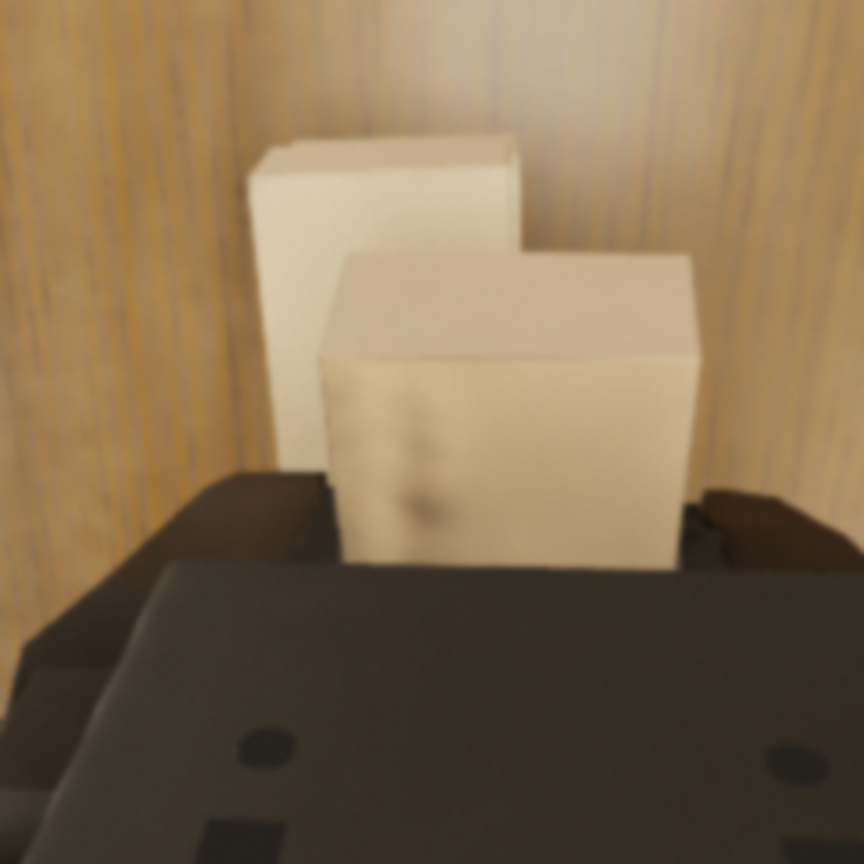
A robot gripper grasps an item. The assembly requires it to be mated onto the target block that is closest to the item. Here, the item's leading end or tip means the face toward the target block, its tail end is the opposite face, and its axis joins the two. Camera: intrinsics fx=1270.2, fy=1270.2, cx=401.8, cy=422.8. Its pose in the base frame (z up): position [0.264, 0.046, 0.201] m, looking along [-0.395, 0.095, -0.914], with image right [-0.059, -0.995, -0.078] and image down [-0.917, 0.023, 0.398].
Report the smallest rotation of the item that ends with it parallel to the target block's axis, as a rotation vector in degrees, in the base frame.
[1, 15, 0]
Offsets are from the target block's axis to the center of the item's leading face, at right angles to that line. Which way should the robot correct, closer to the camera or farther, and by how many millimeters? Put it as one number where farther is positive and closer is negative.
+5 mm
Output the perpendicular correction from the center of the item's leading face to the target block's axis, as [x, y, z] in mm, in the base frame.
[-2.9, 13.9, 0.0]
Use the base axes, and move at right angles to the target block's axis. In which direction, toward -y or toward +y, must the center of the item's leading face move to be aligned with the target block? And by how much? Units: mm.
14 mm +y
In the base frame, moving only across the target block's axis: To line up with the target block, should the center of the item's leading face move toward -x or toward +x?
-x
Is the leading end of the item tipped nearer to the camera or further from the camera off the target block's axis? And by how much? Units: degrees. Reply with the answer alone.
15 deg nearer
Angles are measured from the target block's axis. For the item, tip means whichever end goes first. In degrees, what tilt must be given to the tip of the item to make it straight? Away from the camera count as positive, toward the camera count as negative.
+15°
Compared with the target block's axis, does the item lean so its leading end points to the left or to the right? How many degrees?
2 deg left
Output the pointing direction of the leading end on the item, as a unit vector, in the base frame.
[0.27, -0.01, -0.96]
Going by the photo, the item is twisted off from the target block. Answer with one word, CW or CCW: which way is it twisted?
CW
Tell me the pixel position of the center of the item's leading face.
(507, 520)
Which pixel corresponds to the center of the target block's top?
(393, 419)
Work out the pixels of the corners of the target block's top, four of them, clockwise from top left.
(243, 173), (512, 162), (524, 633), (293, 634)
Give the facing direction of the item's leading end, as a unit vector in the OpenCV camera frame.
[0.07, -0.63, 0.77]
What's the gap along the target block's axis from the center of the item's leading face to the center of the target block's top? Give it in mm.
32 mm
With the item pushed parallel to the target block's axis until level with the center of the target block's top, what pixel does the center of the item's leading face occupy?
(508, 394)
